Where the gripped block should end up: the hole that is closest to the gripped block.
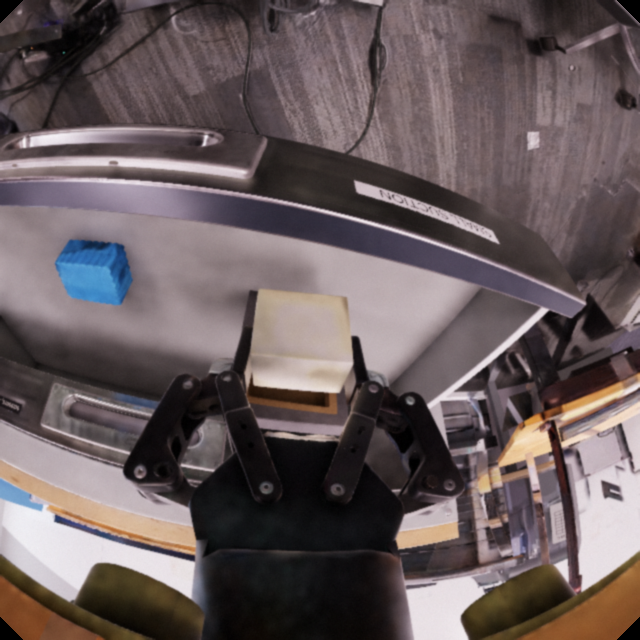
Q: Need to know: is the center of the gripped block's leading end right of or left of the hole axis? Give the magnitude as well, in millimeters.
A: Right, 1.0 mm
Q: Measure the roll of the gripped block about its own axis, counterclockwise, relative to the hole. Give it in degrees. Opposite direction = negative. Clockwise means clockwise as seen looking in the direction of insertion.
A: 1
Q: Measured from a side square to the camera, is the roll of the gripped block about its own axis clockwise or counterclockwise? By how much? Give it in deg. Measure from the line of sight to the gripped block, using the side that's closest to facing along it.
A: Counterclockwise, 7°
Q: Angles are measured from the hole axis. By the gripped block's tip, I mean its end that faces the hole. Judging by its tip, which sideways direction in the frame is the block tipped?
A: Right
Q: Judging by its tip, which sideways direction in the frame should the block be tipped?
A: Left
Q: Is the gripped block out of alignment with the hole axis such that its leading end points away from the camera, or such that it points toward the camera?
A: Away
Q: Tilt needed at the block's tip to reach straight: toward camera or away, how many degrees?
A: Toward, 5°
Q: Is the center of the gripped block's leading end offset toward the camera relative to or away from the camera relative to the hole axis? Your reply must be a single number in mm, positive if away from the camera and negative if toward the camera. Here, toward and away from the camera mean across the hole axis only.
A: -2.3
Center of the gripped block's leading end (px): (297,358)
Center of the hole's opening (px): (290,371)
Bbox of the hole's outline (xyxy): [246, 337, 329, 407]
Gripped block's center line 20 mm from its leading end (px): (300,342)
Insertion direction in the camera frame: [-0.27, 0.60, 0.75]
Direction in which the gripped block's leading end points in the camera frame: [-0.15, 0.58, 0.80]
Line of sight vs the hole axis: 30°
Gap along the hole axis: 23.1 mm
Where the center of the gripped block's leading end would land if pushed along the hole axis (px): (290,374)
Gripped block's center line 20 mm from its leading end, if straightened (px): (304,341)
